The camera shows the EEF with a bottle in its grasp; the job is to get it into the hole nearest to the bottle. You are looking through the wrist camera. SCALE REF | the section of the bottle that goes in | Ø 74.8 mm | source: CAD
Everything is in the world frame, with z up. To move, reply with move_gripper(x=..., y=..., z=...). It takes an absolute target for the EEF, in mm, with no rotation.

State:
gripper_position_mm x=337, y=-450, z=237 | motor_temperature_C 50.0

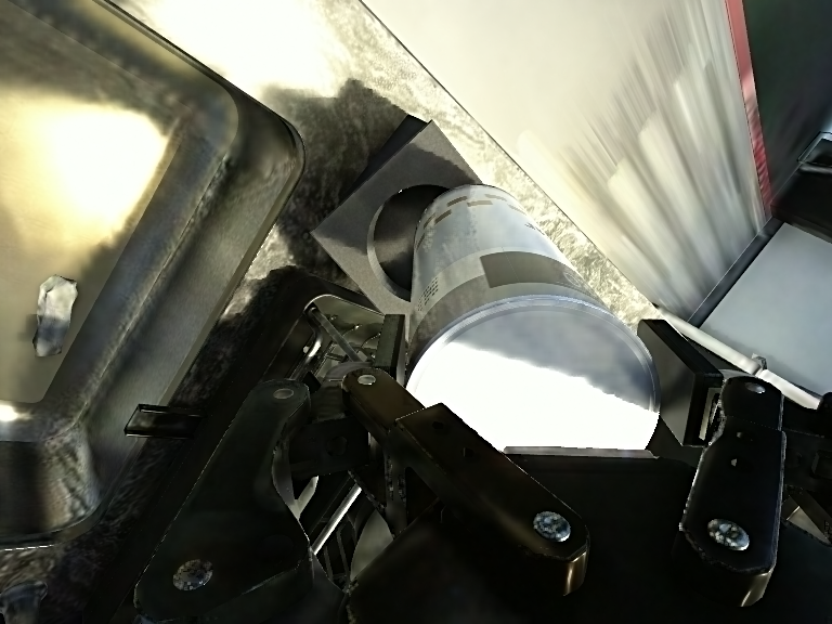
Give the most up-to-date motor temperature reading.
50.0 C
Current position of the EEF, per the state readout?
x=337, y=-450, z=237
